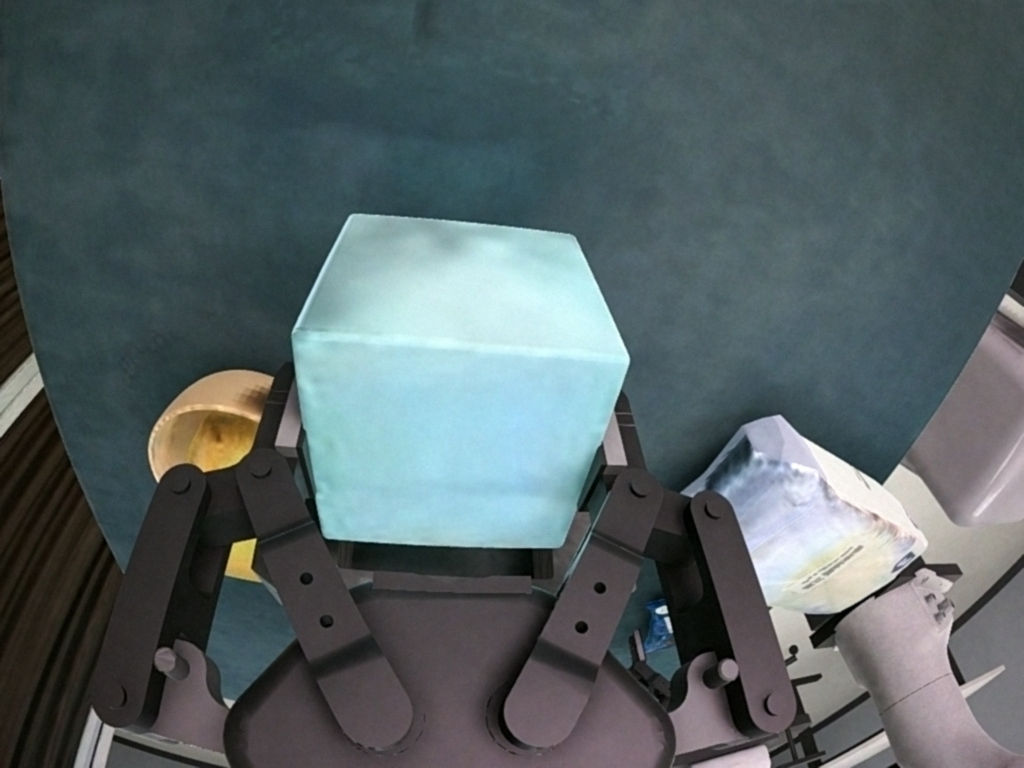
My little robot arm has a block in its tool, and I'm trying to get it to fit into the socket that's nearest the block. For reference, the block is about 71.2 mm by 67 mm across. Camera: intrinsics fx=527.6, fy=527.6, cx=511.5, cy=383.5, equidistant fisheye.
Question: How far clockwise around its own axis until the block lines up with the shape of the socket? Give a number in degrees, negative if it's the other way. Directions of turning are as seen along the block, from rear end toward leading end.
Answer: 1

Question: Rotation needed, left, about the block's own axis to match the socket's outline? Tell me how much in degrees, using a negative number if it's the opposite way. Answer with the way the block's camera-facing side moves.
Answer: 1

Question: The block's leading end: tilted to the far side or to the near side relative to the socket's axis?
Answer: Near side

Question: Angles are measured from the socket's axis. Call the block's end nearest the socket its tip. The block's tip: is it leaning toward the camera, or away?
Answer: toward

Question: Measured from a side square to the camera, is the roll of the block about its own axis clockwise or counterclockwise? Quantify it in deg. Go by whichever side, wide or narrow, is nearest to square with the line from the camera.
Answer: Counterclockwise, 3 degrees
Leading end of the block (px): (444, 463)
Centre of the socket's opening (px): (448, 485)
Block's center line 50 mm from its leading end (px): (455, 338)
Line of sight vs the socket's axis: 28 degrees
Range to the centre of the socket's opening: 18.8 cm

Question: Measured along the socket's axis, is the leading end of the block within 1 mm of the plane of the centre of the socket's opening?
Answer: No
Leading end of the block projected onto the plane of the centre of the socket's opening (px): (442, 483)
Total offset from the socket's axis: 2.5 mm
